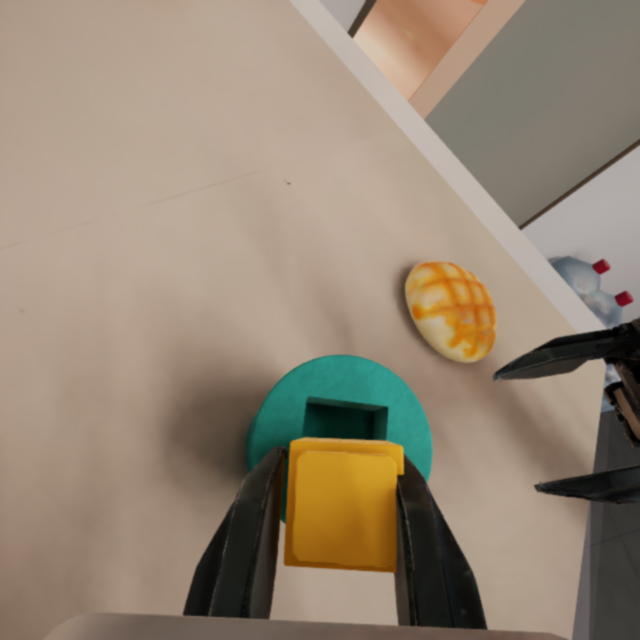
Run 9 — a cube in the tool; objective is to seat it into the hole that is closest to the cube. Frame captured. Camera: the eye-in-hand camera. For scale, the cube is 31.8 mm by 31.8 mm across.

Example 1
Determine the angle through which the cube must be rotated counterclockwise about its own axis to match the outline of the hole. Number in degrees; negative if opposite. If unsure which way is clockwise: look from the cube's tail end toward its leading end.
-4.6

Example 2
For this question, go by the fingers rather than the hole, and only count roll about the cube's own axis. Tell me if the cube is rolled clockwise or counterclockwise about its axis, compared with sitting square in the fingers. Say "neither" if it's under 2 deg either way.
neither

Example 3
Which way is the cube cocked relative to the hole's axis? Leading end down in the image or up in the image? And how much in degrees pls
Up, 2.0 deg

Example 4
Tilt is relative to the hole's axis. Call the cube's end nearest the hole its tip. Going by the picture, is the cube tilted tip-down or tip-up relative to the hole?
tip-up

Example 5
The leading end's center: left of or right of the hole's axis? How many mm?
Left, 1.1 mm

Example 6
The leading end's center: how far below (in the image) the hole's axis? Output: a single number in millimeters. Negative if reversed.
14.0

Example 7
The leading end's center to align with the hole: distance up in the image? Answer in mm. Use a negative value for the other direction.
14.0

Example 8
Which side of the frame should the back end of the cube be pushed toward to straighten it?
Right

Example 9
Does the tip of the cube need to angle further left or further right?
Further left

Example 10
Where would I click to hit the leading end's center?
(344, 484)

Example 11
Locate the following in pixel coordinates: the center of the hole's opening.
(343, 444)

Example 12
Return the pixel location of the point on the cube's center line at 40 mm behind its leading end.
(344, 505)

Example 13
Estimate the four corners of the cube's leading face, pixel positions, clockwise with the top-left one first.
(303, 437), (388, 440), (389, 535), (298, 530)

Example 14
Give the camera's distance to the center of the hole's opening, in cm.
16.6 cm

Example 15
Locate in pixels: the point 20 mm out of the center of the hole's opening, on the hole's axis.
(352, 444)

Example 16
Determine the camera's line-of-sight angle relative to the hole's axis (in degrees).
8.2 deg

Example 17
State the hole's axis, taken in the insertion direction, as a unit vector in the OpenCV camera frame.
[-0.09, 0.29, 0.95]

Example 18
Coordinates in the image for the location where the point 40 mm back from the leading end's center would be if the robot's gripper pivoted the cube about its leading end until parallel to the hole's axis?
(366, 499)

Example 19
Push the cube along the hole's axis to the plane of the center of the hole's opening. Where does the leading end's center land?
(341, 482)
